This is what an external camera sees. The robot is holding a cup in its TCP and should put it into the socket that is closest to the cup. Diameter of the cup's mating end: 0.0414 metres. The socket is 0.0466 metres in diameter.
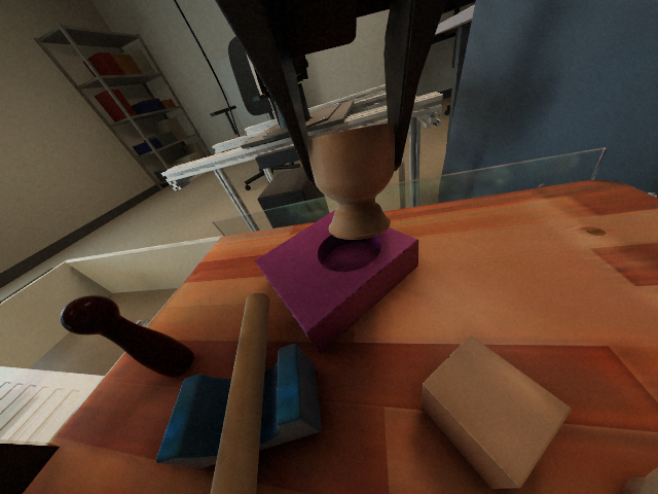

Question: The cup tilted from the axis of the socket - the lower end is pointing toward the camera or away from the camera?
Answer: toward

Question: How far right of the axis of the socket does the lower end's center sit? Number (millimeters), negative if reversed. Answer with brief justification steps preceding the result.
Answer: Lower end at (358, 226), socket at (348, 247)
Gap along the axis ≈ 13.9 mm
Pushed straight in, it lands at (362, 242)
Its miss has a component of 14.6 px right
Scale that way ≈ 1.39 px/mm
Offset = 14.6 / 1.39 = 10.5 mm
=> 10.5

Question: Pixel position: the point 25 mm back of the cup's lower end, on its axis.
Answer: (354, 190)

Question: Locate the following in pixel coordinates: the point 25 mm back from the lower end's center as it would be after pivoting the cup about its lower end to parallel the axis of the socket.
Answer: (352, 193)
